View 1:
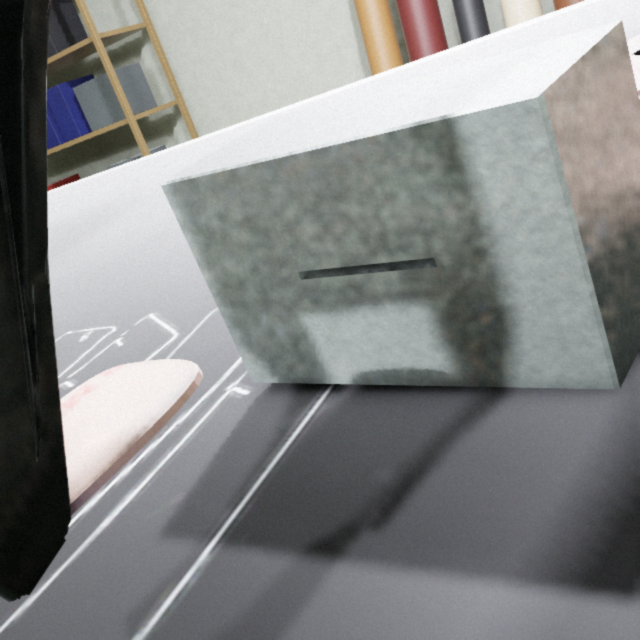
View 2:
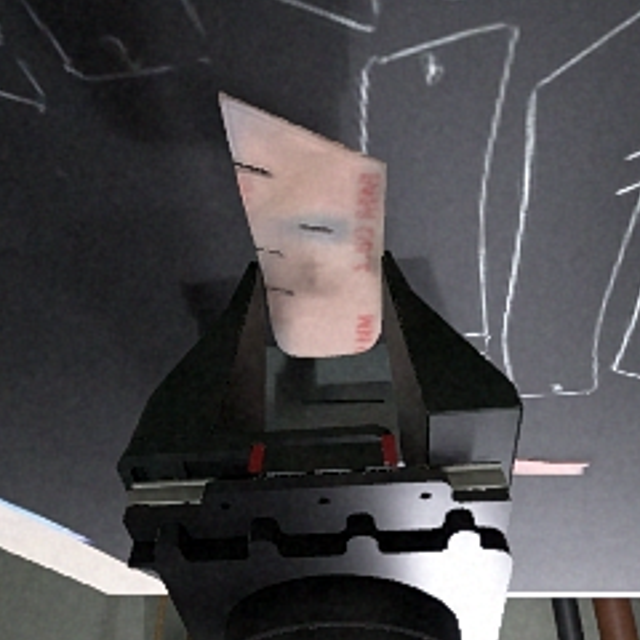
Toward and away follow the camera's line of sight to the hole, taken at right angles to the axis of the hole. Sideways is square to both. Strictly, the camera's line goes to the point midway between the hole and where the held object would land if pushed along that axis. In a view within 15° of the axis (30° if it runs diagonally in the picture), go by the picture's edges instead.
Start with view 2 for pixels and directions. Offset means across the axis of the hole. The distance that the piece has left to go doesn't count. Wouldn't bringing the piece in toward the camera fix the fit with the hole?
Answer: No
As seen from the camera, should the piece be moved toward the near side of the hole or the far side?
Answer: far
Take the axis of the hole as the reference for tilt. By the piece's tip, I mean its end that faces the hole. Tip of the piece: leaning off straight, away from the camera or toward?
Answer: Toward
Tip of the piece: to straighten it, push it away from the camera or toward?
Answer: Away
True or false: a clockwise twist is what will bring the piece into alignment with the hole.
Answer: True
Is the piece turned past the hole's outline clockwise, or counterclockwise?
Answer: counterclockwise
